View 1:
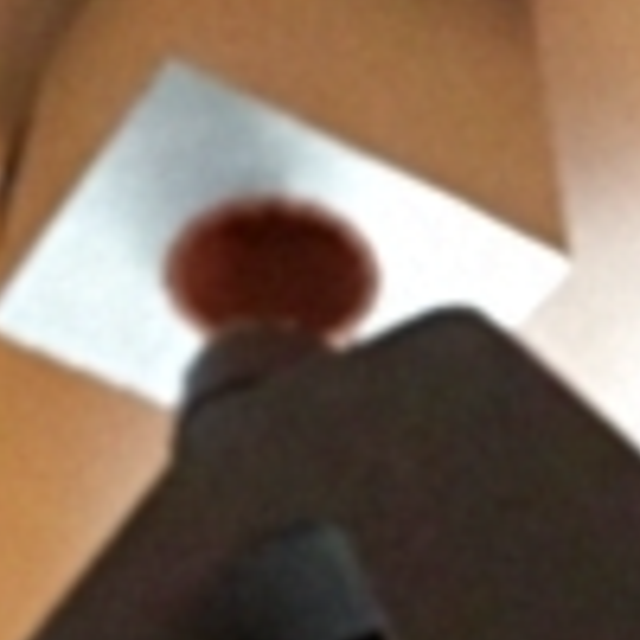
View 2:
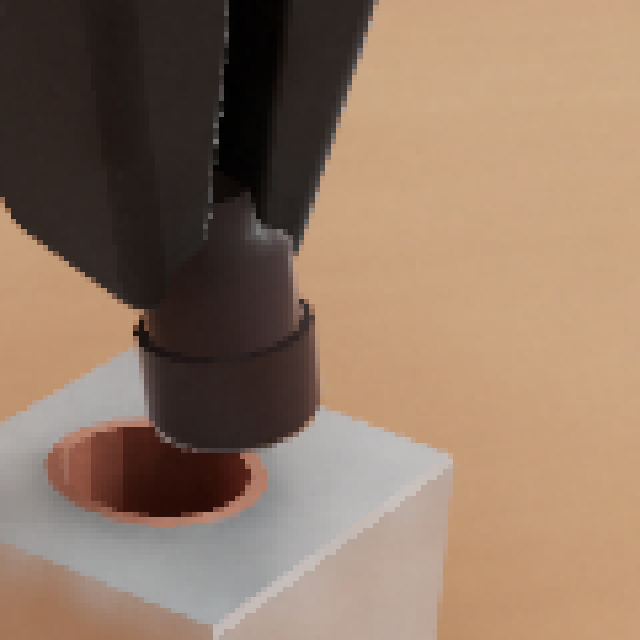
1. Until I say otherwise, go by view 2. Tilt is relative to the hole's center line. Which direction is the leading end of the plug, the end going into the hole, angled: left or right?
right

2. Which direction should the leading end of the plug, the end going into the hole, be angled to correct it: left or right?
left

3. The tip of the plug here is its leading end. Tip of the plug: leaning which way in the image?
Right

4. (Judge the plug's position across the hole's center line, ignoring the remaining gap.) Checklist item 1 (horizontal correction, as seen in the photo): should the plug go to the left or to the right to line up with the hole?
Left
